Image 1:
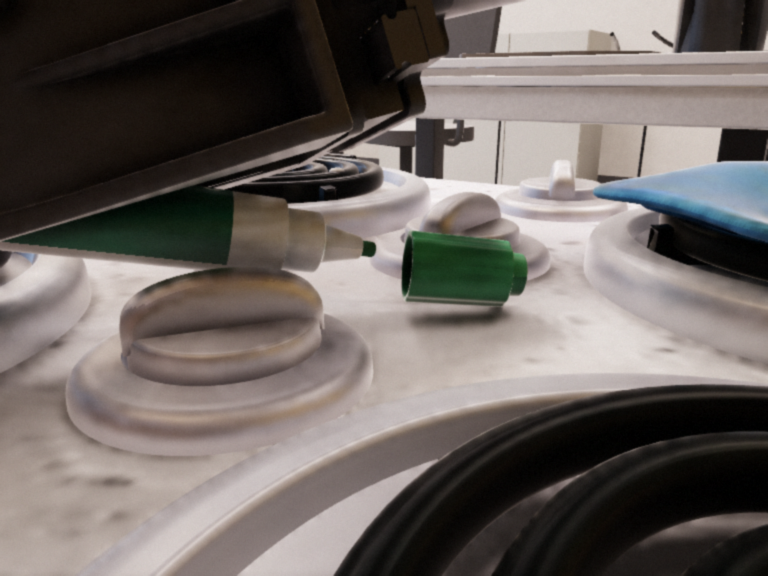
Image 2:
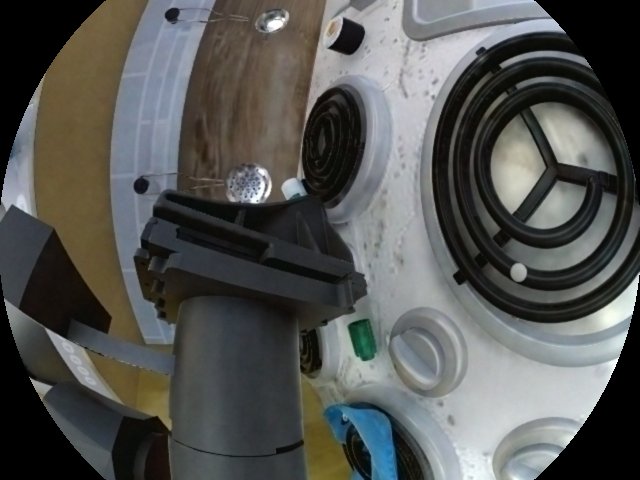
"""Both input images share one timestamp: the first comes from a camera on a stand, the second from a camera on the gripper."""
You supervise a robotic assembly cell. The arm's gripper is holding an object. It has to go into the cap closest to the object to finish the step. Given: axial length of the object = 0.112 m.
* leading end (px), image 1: [374, 249]
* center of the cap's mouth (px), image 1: [406, 265]
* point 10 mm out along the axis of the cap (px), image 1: [363, 262]
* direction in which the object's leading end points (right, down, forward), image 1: [0.93, 0.09, 0.36]
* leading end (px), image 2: [353, 312]
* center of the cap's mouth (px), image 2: [358, 322]
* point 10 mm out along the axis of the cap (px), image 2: [355, 308]
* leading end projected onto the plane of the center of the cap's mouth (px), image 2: [356, 323]
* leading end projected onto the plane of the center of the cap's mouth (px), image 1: [407, 252]

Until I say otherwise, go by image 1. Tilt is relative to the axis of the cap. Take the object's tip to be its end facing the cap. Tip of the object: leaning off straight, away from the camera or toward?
Away

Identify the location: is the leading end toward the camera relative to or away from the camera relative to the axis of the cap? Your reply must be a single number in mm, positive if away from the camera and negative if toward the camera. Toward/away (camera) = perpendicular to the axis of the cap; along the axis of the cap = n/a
0.5

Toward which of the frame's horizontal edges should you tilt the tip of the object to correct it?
Toward the top edge

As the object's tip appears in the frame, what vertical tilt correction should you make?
Tip tilted up

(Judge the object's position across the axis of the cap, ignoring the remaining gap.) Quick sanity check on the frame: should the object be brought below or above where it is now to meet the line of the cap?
Below

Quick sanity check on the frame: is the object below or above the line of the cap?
Above

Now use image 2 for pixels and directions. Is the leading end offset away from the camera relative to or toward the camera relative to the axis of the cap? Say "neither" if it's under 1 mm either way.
toward

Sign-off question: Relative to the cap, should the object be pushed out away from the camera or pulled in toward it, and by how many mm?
Out away from the camera, 2.6 mm
